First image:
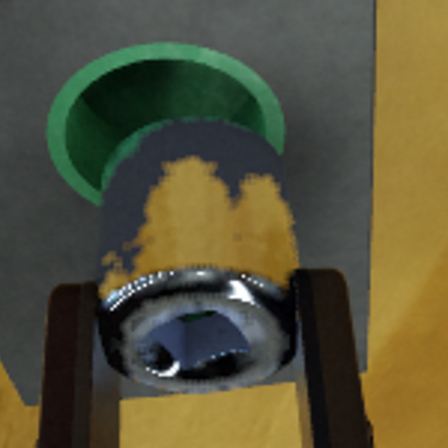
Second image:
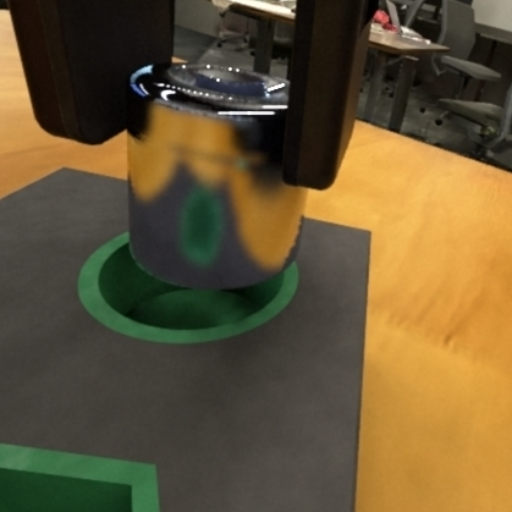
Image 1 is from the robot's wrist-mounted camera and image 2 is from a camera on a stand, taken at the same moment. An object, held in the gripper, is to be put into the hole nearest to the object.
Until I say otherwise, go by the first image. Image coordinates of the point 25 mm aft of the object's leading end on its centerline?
(199, 324)
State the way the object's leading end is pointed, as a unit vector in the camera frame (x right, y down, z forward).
[-0.11, -0.63, 0.77]
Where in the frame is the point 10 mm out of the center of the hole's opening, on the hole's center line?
(166, 187)
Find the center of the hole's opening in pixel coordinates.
(165, 140)
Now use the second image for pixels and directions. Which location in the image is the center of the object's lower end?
(220, 242)
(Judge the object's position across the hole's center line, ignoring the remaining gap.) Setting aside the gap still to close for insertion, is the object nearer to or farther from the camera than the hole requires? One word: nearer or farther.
nearer
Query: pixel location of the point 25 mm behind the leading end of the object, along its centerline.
(230, 102)
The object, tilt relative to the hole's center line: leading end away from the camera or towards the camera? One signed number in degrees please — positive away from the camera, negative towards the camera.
-1
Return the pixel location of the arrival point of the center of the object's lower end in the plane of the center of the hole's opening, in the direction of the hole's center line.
(216, 279)
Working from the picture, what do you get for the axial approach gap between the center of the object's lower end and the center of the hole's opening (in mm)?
8.1 mm
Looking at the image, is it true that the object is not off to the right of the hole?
No
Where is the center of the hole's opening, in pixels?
(199, 269)
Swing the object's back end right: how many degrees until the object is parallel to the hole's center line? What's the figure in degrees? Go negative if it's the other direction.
1
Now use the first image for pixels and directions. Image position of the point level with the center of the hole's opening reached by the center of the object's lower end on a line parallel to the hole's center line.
(192, 146)
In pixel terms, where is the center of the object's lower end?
(194, 184)
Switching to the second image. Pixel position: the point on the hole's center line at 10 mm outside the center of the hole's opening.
(203, 222)
